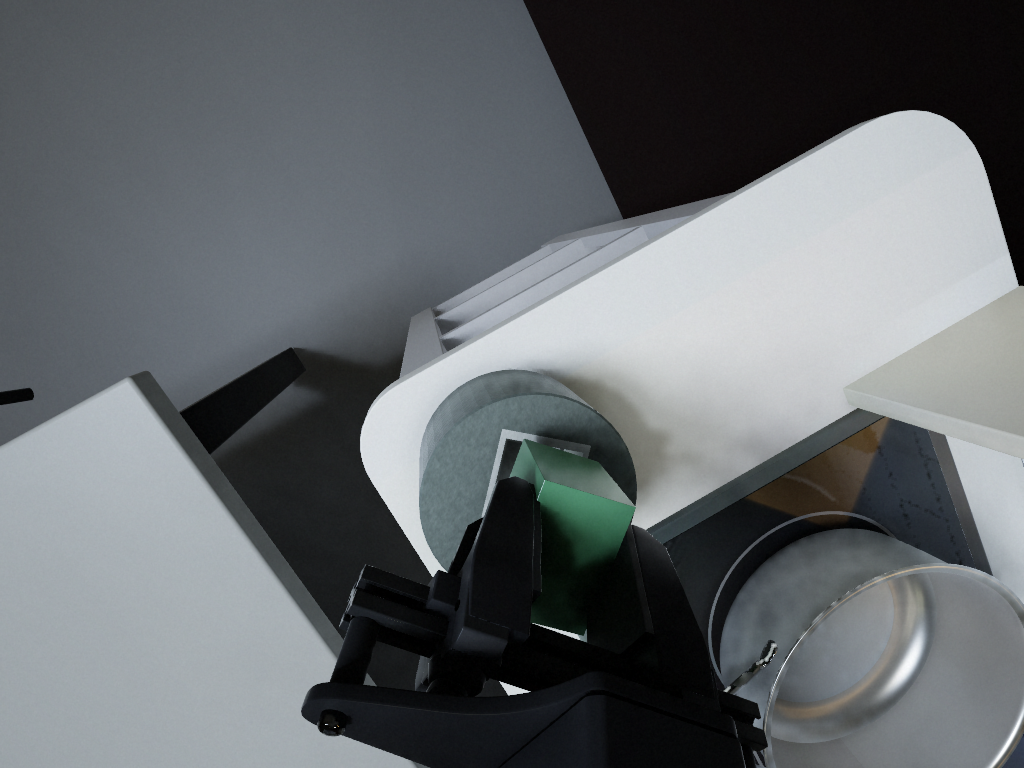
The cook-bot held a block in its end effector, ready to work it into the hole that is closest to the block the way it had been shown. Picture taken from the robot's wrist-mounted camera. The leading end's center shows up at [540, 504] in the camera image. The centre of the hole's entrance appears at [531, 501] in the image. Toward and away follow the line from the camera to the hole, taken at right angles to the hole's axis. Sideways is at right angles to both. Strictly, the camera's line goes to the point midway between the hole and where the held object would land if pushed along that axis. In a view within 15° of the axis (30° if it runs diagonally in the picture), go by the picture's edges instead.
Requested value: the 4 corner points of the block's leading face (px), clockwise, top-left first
[523, 438], [598, 461], [556, 568], [483, 547]
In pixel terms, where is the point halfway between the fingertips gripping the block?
[564, 523]
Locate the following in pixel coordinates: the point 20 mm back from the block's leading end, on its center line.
[552, 532]
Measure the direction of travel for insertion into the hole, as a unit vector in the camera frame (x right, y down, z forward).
[-0.15, -0.19, 0.97]
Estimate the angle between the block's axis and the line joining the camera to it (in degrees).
25 deg
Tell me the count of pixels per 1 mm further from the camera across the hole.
2.7
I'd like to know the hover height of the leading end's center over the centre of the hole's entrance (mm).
10 mm
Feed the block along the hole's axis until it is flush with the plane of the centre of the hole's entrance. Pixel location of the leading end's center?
[534, 493]
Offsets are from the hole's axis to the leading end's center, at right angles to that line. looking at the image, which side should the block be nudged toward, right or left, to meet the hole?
left
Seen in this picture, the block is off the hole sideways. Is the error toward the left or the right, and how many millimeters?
Toward the right, 2 mm
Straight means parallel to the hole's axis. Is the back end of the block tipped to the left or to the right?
left
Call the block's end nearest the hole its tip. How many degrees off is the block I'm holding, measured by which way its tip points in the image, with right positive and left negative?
2°
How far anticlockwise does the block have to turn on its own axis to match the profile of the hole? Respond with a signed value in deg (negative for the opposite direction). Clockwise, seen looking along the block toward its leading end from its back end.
6
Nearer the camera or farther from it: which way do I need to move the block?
Farther from it.
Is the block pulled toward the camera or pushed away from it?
pulled
